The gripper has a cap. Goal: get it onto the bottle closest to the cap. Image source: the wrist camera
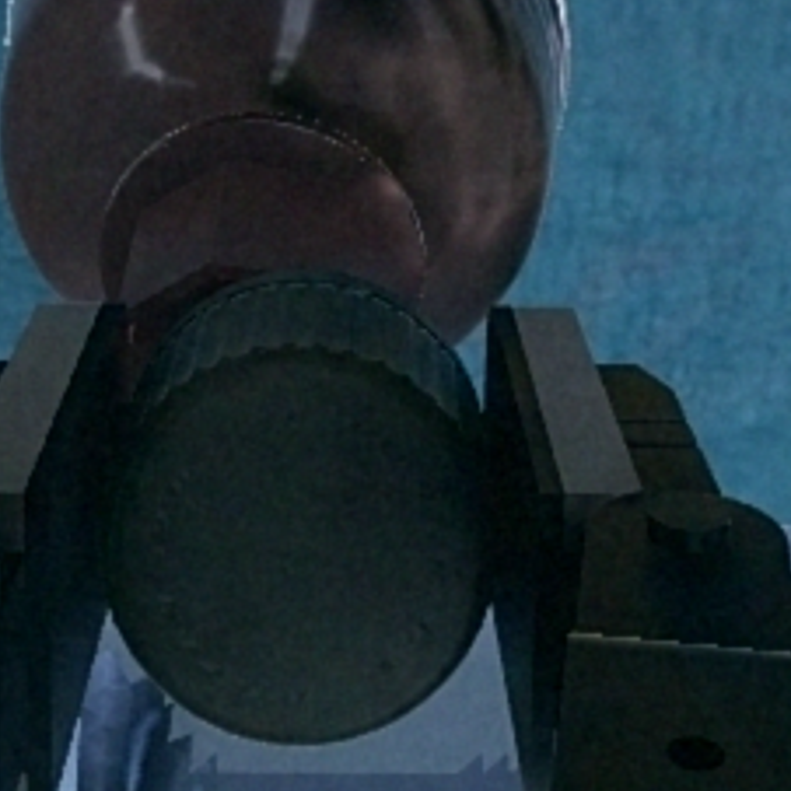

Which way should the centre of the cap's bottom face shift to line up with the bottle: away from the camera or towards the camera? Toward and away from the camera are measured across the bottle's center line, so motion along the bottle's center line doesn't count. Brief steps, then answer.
Leading end at (306, 452), bottle at (245, 387)
Gap along the axis ≈ 5.4 mm
Pushed straight on, it lands at (309, 410)
Its miss has a component of 18.5 px away from the camera
Scale that way ≈ 9.66 px/mm
Offset = 18.5 / 9.66 = 1.9 mm
So: Towards

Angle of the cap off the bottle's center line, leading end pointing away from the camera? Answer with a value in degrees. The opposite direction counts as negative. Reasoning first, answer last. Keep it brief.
If it were straight, the cap would be seen about 40° from end-on
It's seen about 21° from end-on
Its rear end leans 40 - 21 = 19° towards the camera, so its leading end points away from the camera
So: +19

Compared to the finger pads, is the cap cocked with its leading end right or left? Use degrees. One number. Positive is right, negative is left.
0
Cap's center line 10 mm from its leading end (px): (303, 501)
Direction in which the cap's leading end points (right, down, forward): [-0.05, -0.11, 0.99]
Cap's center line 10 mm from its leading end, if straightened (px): (301, 538)
